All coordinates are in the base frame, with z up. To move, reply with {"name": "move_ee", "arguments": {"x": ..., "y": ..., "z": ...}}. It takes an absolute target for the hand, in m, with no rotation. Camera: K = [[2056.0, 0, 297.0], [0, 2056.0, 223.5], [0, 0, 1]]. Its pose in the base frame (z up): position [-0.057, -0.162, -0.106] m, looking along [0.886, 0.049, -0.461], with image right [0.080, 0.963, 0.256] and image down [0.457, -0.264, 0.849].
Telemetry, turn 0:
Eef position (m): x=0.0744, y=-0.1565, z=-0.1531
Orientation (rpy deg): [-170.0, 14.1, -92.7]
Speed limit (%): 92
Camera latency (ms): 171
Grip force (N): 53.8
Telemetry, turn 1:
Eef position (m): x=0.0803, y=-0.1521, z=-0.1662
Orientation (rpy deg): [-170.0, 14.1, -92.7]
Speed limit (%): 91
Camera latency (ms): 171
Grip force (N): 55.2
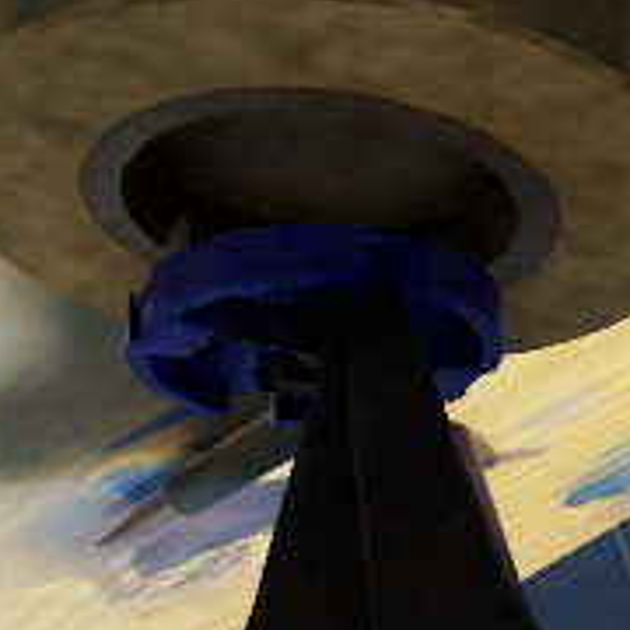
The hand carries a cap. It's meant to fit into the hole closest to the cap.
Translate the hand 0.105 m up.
{"name": "move_ee", "arguments": {"x": 0.0803, "y": -0.1521, "z": -0.0612}}

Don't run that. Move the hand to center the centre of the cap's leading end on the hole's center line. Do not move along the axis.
{"name": "move_ee", "arguments": {"x": 0.0798, "y": -0.1519, "z": -0.1661}}
